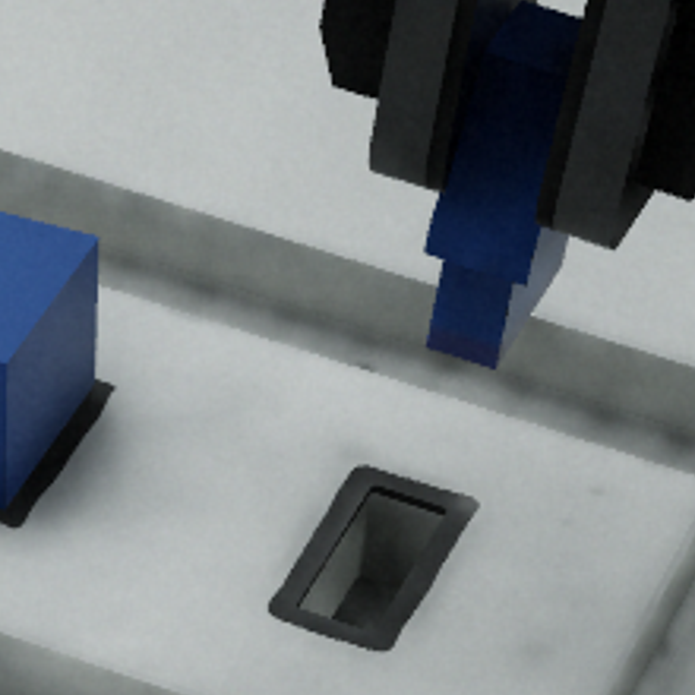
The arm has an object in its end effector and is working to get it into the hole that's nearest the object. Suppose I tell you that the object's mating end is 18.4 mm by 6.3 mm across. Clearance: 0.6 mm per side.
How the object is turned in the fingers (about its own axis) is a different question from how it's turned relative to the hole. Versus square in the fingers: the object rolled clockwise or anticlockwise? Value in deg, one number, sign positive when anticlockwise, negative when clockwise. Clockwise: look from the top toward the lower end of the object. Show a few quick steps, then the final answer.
Across its lower end, its midline runs from (460, 294) to (529, 316)
Square in the fingers, that would run from (460, 294) to (529, 316)
So it's rolled about 0°
=> 0

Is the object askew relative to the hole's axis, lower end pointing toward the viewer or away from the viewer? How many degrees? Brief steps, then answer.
If it were straight, the object would be seen about 53° from end-on
It's seen about 57° from end-on
Its top leans 57 - 53 = 4° away from the viewer, so its lower end points toward the viewer
=> toward, 4°

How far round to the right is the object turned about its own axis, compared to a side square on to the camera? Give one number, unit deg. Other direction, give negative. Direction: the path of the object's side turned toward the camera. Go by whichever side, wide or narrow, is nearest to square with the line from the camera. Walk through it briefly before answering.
Across its lower end, its midline runs from (460, 294) to (529, 316)
Square to the camera, that would run from (458, 298) to (531, 312)
So it's rolled about 12° to the left
=> -12
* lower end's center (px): (494, 305)
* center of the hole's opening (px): (372, 557)
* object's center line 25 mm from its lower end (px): (546, 57)
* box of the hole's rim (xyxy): [294, 483, 449, 633]
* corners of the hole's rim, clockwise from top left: (371, 483), (449, 508), (373, 633), (294, 607)
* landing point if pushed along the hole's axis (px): (451, 563)
